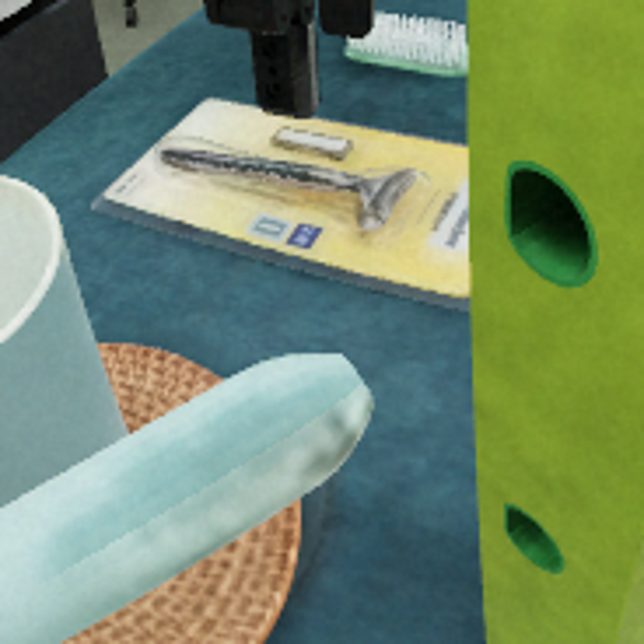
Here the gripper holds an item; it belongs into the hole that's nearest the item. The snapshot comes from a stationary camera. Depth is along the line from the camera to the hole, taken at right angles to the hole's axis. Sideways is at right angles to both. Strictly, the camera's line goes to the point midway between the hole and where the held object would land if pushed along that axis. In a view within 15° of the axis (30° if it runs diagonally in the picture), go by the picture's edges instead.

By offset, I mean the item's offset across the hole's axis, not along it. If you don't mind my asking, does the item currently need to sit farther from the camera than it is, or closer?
closer
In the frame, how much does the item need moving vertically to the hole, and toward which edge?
3.6 mm, toward the top edge
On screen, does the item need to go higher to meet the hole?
Yes
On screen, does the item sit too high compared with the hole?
No
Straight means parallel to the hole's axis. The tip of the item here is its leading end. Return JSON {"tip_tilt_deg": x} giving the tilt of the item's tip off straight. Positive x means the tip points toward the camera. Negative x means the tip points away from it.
{"tip_tilt_deg": 10}
